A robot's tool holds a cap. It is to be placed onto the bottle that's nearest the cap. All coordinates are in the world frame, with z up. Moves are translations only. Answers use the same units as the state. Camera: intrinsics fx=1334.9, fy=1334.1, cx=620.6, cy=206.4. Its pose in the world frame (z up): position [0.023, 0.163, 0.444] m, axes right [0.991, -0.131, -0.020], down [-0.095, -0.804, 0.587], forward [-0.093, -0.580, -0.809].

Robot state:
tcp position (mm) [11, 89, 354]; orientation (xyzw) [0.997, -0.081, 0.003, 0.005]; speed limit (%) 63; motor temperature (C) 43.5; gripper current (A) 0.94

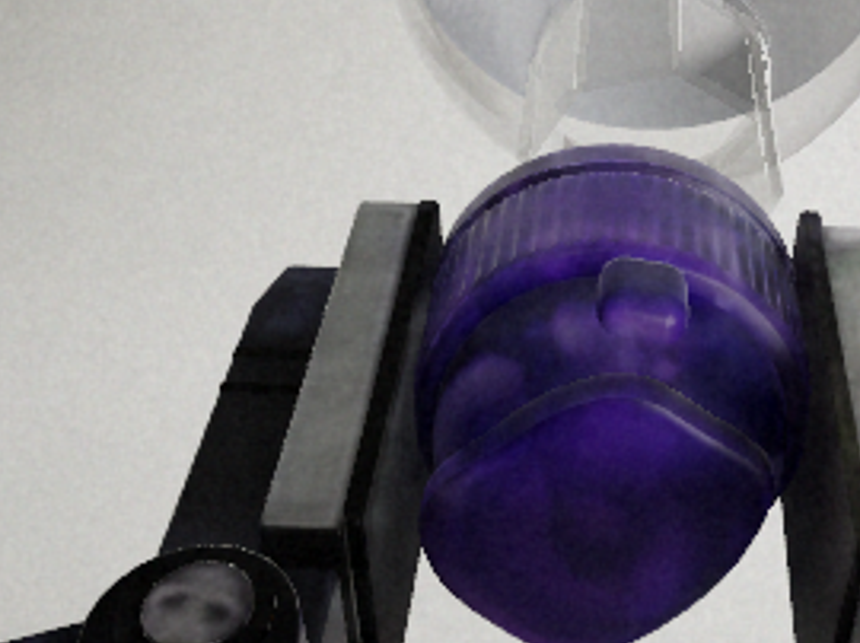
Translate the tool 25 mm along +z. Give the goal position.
[11, 89, 379]
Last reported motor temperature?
43.5 C
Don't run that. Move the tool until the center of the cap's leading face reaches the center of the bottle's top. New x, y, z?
[14, 89, 335]
